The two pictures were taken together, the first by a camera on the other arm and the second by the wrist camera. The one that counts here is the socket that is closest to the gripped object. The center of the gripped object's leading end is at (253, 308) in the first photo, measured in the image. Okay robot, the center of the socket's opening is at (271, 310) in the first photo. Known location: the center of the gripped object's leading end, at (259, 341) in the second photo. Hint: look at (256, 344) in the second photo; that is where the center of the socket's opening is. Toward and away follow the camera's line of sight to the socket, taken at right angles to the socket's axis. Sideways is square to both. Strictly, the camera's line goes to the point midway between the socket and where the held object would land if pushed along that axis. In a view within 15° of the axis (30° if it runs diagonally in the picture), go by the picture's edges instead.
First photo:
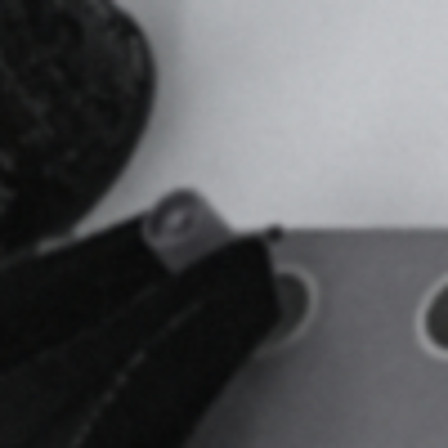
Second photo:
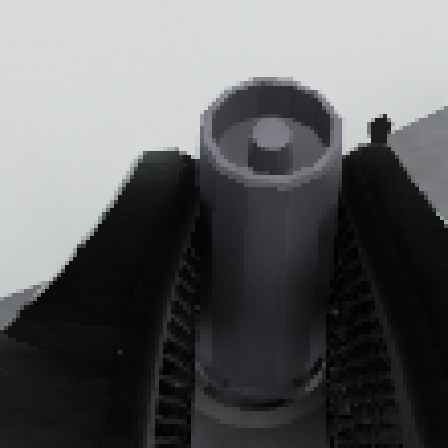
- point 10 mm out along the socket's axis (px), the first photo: (249, 287)
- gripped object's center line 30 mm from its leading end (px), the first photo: (187, 233)
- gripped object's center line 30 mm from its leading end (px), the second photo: (269, 173)
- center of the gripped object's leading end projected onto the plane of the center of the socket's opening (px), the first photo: (264, 320)
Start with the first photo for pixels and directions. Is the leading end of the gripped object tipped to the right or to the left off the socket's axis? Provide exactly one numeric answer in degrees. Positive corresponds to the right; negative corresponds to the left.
-2
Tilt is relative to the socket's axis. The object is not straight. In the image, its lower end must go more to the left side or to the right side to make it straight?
right
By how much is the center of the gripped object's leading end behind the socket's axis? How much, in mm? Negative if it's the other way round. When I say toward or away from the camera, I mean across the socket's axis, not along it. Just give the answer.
-0.6
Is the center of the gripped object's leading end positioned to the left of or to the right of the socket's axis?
left
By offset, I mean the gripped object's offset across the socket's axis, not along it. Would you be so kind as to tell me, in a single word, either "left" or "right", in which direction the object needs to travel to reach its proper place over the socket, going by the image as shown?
right
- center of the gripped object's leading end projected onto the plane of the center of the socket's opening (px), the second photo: (259, 363)
